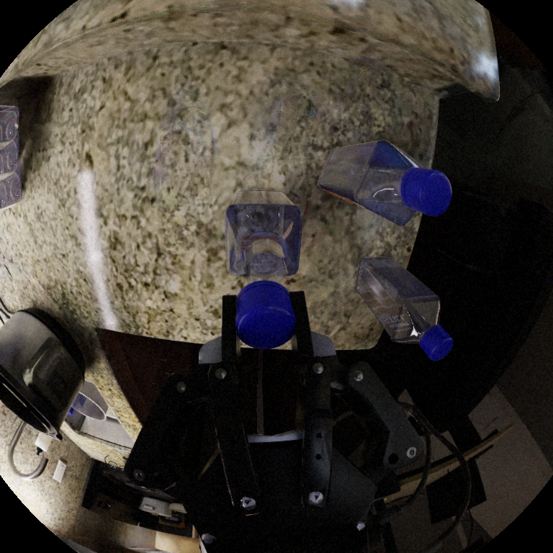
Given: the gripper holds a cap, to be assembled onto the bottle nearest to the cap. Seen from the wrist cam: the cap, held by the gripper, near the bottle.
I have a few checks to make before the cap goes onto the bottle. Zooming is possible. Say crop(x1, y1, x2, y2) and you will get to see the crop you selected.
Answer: crop(200, 210, 330, 340)
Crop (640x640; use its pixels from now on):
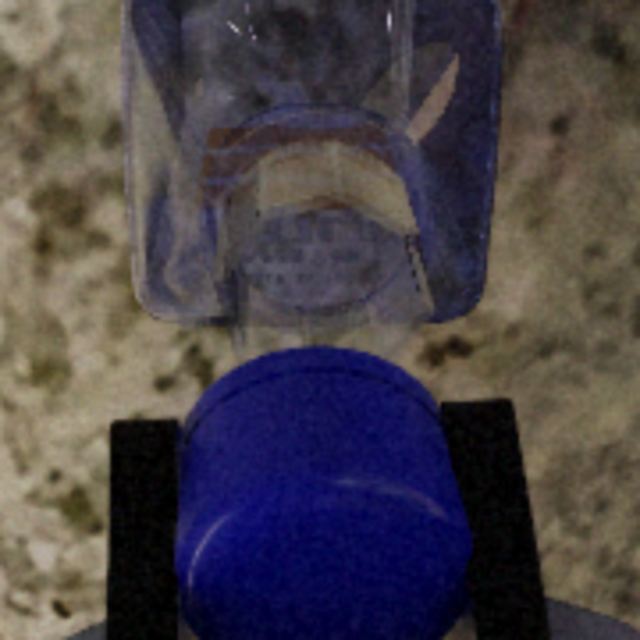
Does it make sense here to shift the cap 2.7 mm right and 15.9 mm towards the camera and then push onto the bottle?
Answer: Not yet. Swing the cap's back end 6 degrees towards the camera, pivoting on its leading end. Then make that move, and guide it straight on.
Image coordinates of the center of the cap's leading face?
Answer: (314, 461)
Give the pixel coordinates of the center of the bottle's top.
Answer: (324, 295)
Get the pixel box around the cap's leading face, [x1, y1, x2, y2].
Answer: [176, 346, 449, 560]
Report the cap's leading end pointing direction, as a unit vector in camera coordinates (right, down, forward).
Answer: [-0.10, -0.53, 0.84]
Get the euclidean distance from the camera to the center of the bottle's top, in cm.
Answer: 13.5 cm
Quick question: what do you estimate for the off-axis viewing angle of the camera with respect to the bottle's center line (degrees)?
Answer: 25 degrees
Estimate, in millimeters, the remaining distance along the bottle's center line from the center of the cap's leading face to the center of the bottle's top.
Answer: 10.4 mm
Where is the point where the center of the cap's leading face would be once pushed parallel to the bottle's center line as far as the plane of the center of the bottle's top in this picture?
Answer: (311, 415)
